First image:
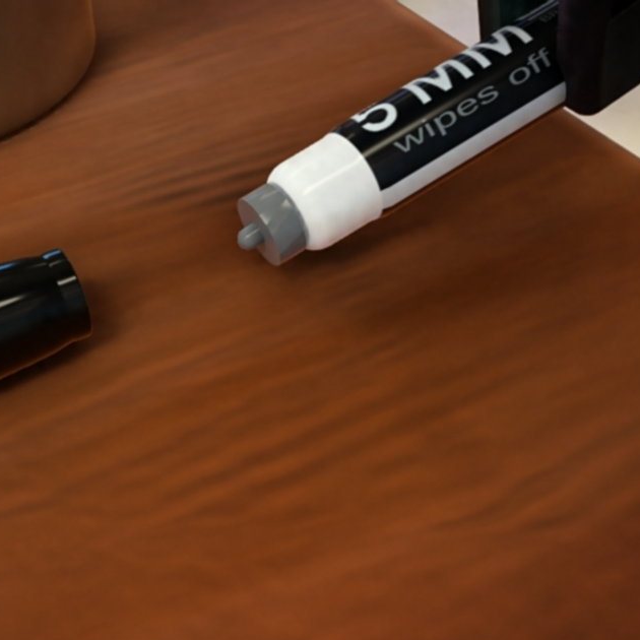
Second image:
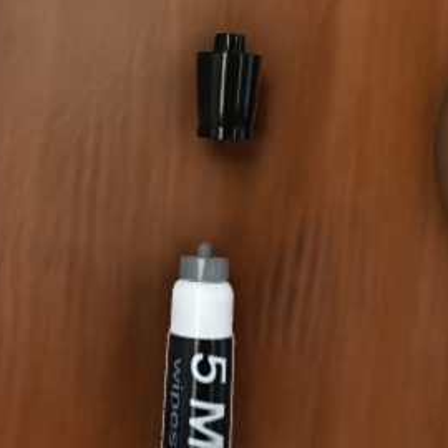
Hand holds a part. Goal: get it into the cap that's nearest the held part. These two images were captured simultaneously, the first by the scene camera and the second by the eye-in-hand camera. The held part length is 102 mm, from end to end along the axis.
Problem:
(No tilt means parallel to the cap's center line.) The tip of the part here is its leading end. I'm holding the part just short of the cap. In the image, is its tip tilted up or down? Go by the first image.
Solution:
Down
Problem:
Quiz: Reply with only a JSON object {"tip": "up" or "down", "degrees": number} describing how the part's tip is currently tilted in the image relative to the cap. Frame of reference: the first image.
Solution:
{"tip": "down", "degrees": 10}
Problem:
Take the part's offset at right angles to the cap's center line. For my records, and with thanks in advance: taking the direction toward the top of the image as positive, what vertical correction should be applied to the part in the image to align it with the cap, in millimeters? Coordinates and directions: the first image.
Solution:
+2 mm
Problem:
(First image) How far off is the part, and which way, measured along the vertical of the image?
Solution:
2 mm toward the bottom
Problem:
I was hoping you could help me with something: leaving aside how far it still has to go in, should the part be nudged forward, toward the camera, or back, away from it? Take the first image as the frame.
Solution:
back
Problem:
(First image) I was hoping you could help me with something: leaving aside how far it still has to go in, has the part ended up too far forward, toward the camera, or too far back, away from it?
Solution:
forward
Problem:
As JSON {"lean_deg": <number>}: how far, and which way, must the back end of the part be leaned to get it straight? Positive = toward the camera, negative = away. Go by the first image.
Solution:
{"lean_deg": -9}
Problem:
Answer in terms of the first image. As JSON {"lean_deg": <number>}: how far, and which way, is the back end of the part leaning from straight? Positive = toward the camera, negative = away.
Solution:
{"lean_deg": 9}
